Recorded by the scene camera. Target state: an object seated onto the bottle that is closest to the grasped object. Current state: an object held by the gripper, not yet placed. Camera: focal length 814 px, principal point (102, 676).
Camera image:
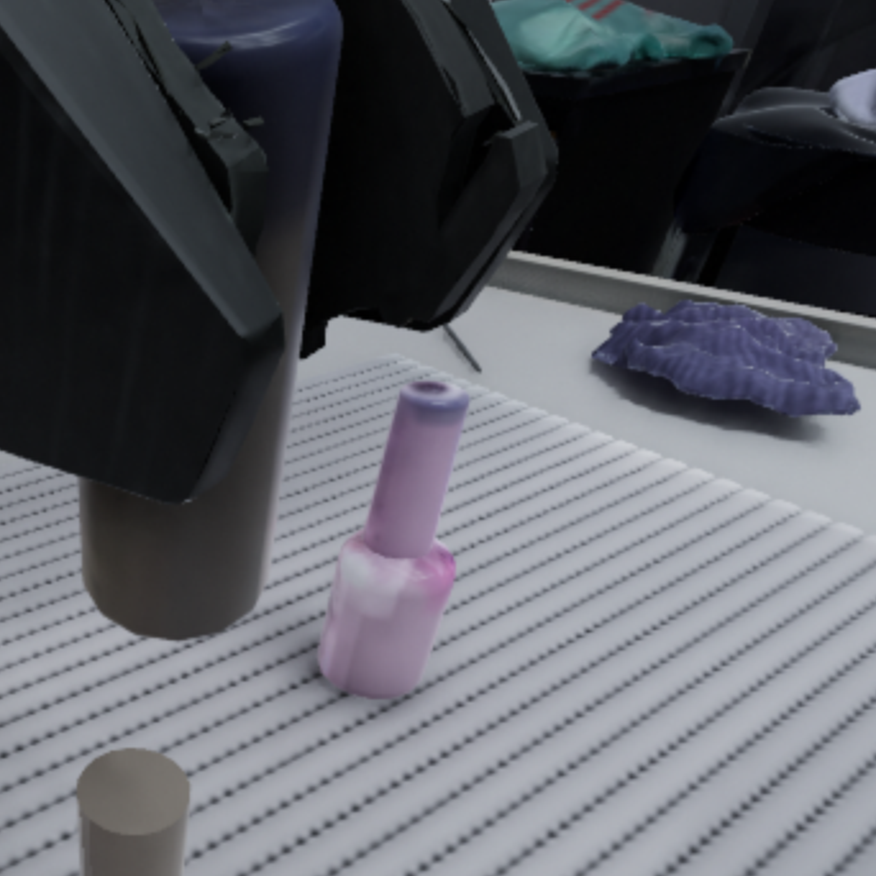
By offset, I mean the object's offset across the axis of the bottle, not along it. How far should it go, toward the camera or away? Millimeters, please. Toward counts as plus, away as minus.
+1.9 mm

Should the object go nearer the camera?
Yes

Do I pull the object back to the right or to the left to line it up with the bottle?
left

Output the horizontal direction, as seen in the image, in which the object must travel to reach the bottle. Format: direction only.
left

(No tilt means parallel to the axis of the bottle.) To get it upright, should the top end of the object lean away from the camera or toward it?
away

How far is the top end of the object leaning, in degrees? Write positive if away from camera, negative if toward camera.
-11°

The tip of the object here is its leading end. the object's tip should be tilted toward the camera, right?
yes
